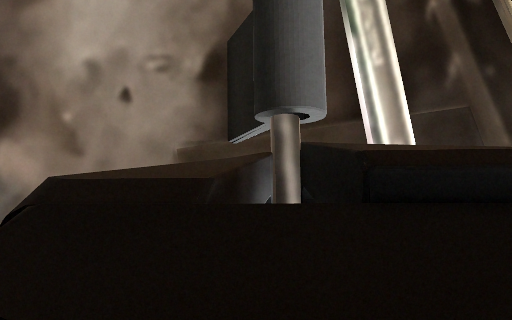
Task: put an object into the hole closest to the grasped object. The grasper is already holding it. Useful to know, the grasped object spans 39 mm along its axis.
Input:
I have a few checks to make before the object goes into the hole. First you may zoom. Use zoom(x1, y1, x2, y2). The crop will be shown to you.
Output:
zoom(220, 40, 390, 210)
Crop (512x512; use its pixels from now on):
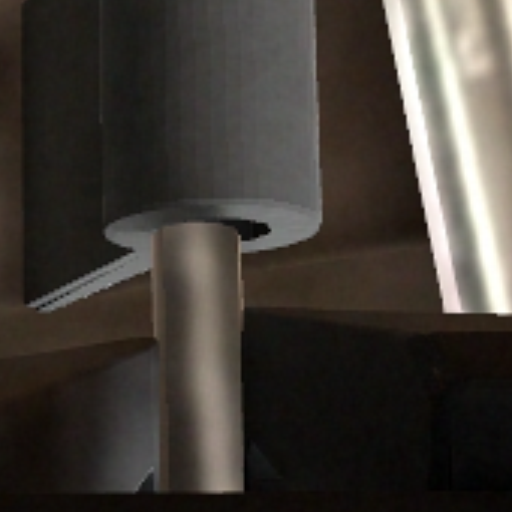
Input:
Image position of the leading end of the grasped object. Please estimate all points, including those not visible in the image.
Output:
[195, 235]
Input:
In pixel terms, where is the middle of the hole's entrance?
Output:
[211, 231]
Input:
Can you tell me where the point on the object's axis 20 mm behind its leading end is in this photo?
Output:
[202, 456]
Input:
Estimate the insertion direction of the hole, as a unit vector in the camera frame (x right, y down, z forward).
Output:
[-0.01, -0.99, 0.14]
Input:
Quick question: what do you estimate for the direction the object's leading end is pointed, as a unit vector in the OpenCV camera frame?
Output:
[-0.02, -0.98, 0.22]
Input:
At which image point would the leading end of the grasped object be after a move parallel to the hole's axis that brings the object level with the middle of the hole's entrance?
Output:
[194, 210]
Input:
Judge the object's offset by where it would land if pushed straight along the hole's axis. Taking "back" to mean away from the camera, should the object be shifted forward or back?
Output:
back
